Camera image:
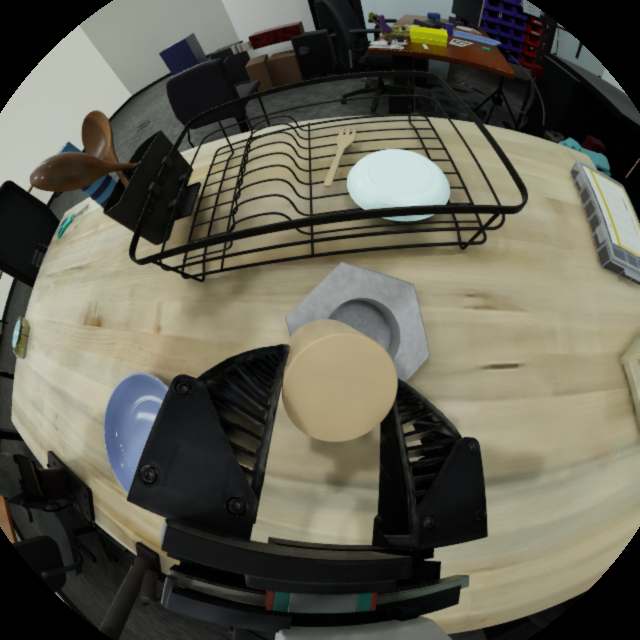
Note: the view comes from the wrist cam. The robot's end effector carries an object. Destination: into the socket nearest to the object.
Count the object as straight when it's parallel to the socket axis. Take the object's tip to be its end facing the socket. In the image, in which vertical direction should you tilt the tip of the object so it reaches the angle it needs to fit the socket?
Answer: Down

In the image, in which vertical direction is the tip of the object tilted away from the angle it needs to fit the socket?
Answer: Up

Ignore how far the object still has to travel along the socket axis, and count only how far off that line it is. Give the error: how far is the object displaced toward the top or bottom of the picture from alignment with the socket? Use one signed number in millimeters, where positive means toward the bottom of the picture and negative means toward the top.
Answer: +14 mm

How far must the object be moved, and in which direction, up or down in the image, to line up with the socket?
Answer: 14 mm up
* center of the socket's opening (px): [362, 338]
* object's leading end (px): [324, 361]
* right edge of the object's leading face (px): [365, 359]
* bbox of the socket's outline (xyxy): [322, 298, 400, 377]
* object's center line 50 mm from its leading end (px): [339, 387]
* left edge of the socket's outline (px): [322, 338]
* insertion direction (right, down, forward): [-0.06, -0.02, 1.00]
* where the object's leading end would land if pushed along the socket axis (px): [322, 356]
